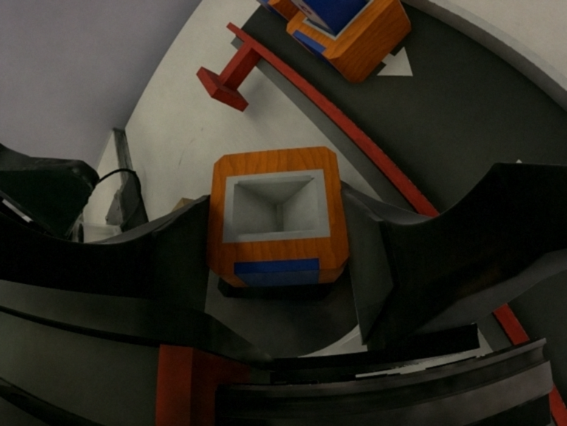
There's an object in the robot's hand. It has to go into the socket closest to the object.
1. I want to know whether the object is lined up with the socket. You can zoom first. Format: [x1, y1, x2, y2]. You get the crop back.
[190, 130, 400, 340]
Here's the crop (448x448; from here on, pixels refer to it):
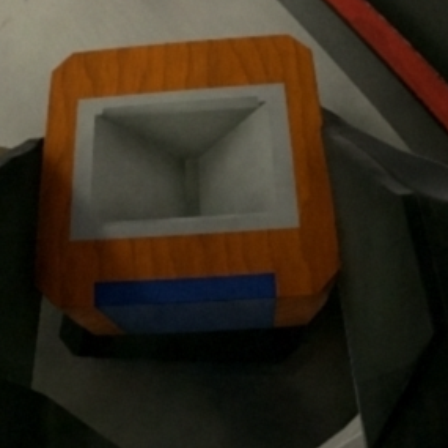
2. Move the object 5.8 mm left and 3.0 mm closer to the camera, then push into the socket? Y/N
No. Tilt the object's back end 12° farther from the camera, pivoting on its leading end. Roll it 5° clockwise, as seen from its back end. Then make that move, and push it straight in.
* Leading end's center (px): (195, 213)
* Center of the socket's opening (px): (184, 249)
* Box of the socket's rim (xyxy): [55, 153, 302, 362]
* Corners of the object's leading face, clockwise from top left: (85, 118), (302, 102), (326, 323), (76, 335)
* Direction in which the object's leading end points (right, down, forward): [0.09, 0.41, 0.91]
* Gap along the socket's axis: 10.6 mm
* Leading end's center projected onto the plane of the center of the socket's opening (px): (202, 234)
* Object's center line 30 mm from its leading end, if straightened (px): (173, 139)
